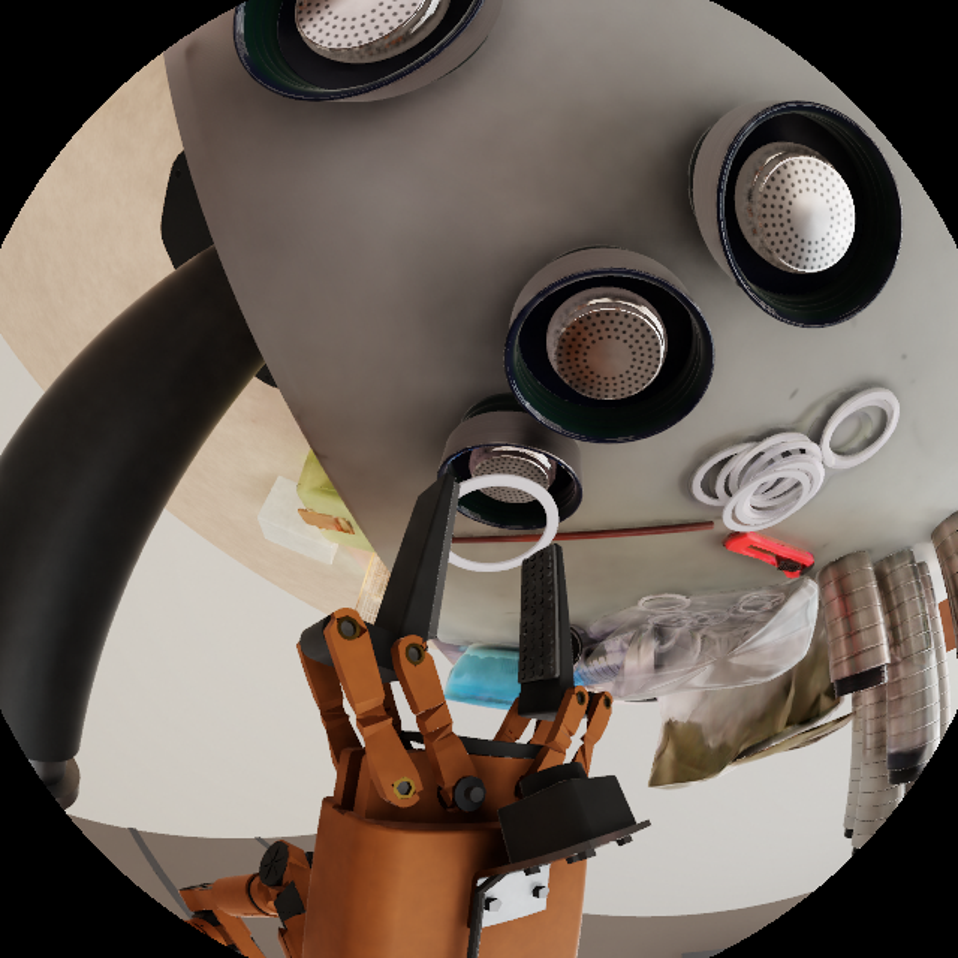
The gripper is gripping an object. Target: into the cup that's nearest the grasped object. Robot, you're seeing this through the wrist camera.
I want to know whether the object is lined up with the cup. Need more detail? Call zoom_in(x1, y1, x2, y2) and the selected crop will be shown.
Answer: zoom_in(340, 340, 630, 630)
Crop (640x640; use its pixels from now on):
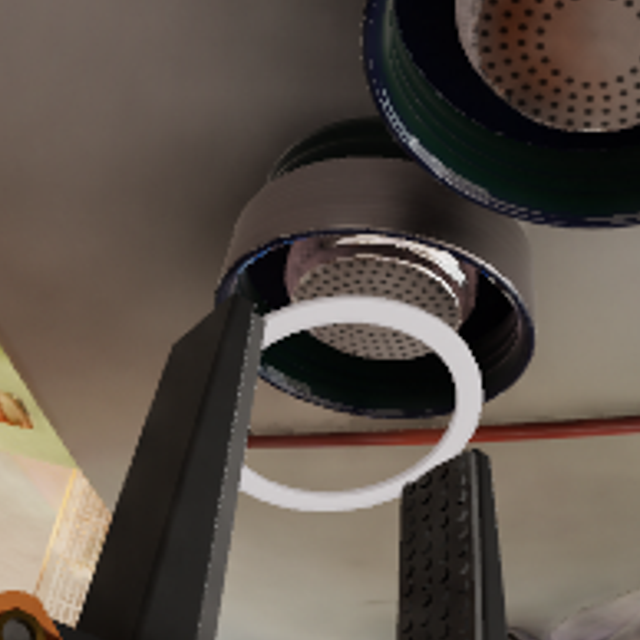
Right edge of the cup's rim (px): (522, 363)
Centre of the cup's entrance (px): (371, 339)
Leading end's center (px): (339, 412)
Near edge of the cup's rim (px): (389, 238)
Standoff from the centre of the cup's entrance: 16.1 mm
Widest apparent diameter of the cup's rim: 308 px
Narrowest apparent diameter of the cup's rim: 175 px
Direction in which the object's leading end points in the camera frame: [-0.08, -0.59, 0.81]
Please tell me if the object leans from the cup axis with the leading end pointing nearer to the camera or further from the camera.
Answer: Further
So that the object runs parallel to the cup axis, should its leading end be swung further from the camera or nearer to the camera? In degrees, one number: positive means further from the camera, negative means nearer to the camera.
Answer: -19
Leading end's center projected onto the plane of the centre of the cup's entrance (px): (350, 347)
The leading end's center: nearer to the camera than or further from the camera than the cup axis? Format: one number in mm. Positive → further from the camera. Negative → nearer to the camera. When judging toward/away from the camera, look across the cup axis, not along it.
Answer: +4.2
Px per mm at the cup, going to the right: 4.8
